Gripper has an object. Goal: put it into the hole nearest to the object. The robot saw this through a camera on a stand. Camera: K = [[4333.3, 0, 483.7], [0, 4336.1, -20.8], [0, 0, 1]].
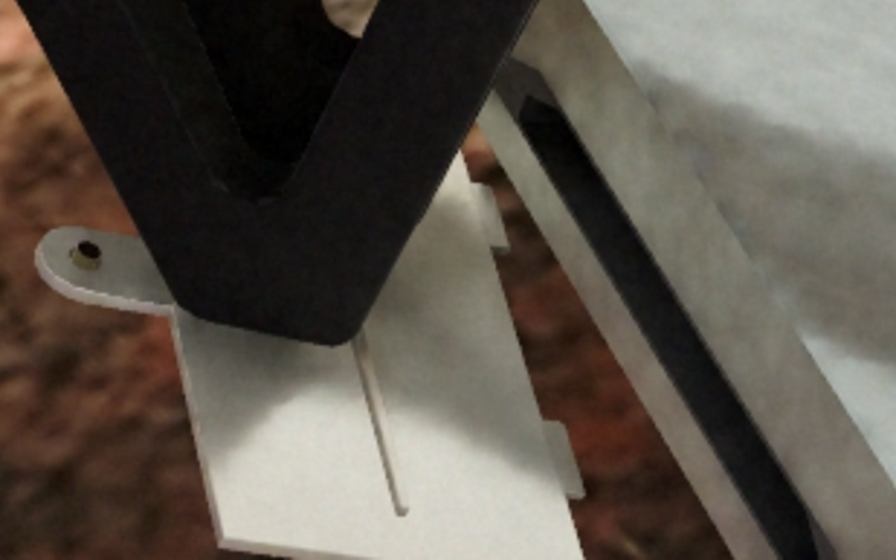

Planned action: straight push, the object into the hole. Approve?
Not yet. Tilt the object's back end 10 deg toward the bottom of the picture and 2 deg toward the viewer, pivoting on its leading end. Roll it 4 deg anticlockwise, as seen from its back end. Shift the object 16.1 mm toward the viewer. Then guide it straight in.
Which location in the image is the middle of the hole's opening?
(666, 325)
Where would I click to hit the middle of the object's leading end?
(535, 337)
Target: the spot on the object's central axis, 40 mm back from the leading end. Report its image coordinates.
(83, 263)
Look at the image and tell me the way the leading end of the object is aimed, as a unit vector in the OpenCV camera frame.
[0.90, 0.18, 0.40]
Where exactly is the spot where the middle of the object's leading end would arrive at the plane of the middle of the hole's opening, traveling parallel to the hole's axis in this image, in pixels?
(570, 335)
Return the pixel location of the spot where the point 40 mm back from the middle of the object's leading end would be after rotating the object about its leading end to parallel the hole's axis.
(86, 353)
